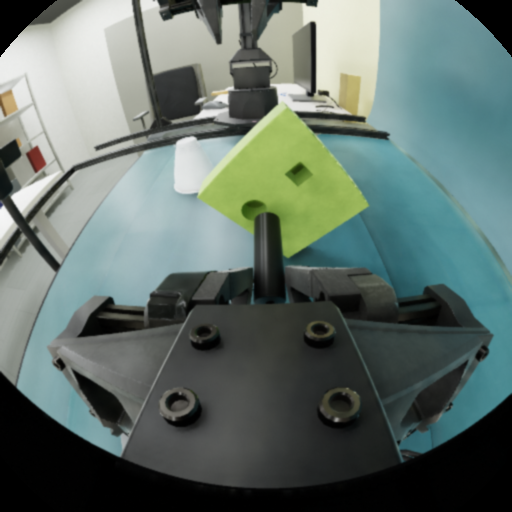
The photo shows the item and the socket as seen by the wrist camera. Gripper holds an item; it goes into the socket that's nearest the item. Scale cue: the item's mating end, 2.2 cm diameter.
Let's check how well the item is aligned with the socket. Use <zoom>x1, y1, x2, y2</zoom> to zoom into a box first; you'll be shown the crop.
<zoom>190, 180, 350, 340</zoom>
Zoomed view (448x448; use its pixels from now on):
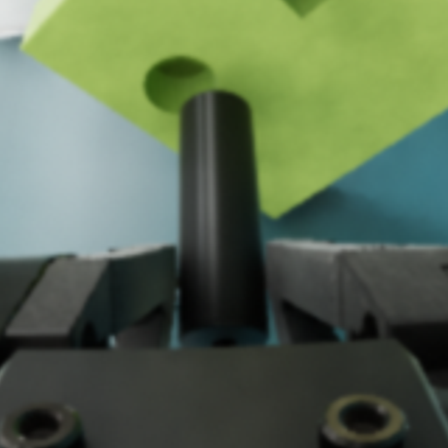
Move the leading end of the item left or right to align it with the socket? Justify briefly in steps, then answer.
Leading end at (215, 114), socket at (180, 86)
Gap along the axis ≈ 12.3 mm
Pushed straight in, it lands at (214, 89)
Its miss has a component of 33.1 px right
Scale that way ≈ 3.19 px/mm
Offset = 33.1 / 3.19 = 10.4 mm
Answer: left
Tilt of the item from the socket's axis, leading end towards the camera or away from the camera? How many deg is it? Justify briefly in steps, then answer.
If it were straight, the item would be seen about 40° from end-on
It's seen about 48° from end-on
Its rear end leans 48 - 40 = 8° away from the camera, so its leading end points towards the camera
Answer: 8° towards
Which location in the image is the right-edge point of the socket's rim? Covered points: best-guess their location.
(218, 85)
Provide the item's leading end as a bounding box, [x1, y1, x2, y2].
[179, 88, 252, 137]
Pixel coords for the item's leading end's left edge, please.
(178, 115)
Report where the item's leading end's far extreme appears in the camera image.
(215, 137)
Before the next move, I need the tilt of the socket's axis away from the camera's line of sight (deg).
38
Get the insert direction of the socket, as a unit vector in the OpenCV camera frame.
[0.00, -0.76, 0.65]
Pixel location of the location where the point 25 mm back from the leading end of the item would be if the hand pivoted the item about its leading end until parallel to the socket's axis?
(219, 173)
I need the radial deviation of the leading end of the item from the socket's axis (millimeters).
10.5
